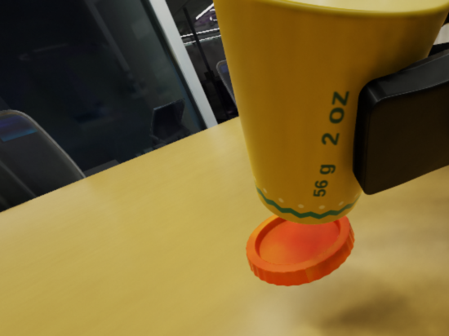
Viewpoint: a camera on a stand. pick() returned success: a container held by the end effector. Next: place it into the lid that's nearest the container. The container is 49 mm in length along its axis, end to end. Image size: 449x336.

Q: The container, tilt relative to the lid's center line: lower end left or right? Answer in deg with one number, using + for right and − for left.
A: -14
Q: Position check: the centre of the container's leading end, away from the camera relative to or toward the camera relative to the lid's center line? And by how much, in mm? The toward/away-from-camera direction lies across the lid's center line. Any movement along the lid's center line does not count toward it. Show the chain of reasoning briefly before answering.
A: Lower end at [308, 184], lid at [296, 232]
Gap along the axis ≈ 28.1 mm
Pushed straight in, it lands at [324, 247]
Its miss has a component of 21.7 px toward the camera
Scale that way ≈ 1.43 px/mm
Offset = 21.7 / 1.43 = 15.2 mm
Answer: toward, 15.2 mm
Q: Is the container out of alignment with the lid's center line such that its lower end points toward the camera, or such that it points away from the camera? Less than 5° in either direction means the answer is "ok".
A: away
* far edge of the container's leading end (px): [301, 152]
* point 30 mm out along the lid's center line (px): [276, 171]
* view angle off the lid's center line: 55°
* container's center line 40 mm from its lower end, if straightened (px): [270, 35]
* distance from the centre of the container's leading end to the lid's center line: 17.9 mm
